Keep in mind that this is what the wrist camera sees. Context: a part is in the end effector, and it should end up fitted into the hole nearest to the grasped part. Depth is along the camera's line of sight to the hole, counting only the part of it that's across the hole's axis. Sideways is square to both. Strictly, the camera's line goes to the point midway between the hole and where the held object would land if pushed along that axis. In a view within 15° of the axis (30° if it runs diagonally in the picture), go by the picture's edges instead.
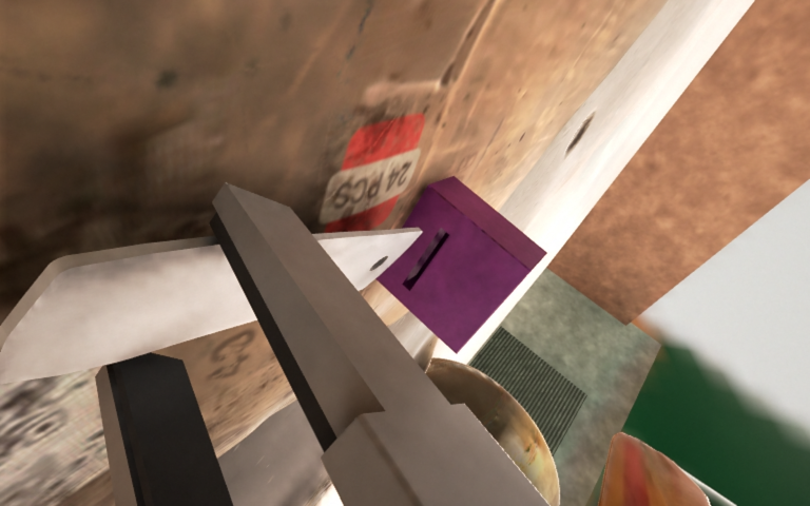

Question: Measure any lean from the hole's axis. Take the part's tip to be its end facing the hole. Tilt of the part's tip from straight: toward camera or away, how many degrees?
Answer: Away, 16°

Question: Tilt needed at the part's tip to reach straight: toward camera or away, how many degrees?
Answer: Toward, 16°

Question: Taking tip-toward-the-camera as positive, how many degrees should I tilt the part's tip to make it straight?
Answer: 16 degrees

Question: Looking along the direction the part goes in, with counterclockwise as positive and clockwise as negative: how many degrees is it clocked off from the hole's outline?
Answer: -8°

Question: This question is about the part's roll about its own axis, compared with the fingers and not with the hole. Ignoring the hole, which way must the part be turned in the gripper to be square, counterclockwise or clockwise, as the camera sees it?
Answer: It must be turned counterclockwise in the gripper.

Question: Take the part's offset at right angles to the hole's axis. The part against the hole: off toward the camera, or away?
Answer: toward the camera

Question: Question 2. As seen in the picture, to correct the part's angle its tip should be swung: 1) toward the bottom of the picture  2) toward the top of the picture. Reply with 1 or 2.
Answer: 2

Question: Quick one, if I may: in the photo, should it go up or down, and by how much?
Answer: Down, 7.0 mm
